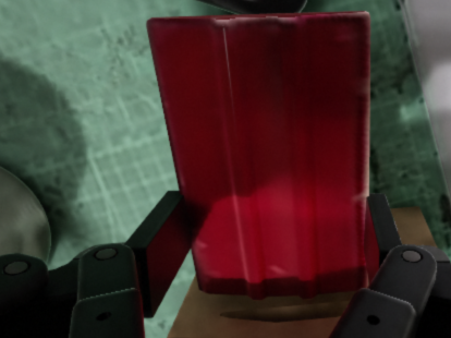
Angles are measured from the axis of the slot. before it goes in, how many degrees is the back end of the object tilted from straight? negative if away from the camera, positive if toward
+12°
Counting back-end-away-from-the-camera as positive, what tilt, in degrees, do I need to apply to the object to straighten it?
12 degrees
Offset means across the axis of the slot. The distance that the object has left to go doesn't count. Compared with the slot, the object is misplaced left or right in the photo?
Left
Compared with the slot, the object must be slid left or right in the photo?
Right
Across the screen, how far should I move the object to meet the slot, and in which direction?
7.8 mm to the right
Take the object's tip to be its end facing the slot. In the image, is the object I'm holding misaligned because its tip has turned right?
No
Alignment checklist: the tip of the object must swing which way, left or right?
right
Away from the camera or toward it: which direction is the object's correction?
Toward the camera.
